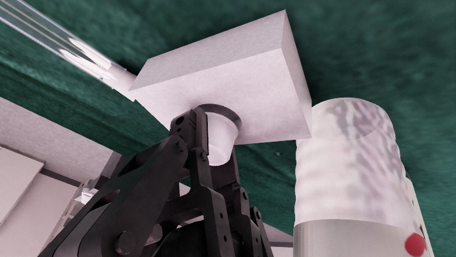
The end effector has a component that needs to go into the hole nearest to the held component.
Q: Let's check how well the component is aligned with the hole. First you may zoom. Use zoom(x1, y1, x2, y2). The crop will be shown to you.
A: zoom(160, 60, 270, 170)
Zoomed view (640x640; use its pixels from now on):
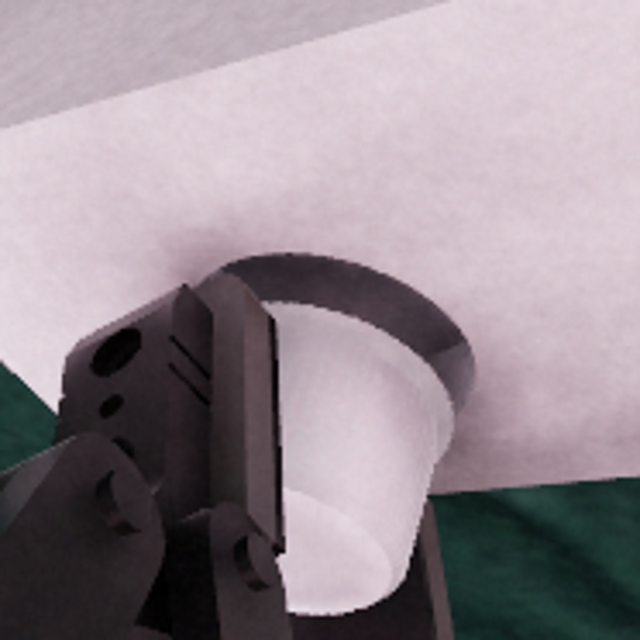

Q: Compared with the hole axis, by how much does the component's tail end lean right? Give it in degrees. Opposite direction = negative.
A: -1.0

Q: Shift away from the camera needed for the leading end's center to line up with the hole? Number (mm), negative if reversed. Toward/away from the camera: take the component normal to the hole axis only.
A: -6

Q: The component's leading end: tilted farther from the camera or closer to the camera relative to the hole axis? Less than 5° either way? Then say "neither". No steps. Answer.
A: neither
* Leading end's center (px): [315, 396]
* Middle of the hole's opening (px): [329, 354]
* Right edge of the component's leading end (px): [450, 437]
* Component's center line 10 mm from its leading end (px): [294, 463]
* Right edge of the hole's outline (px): [471, 396]
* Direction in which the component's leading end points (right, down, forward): [0.21, -0.79, 0.58]
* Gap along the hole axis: 3 mm
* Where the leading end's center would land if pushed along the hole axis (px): [320, 379]
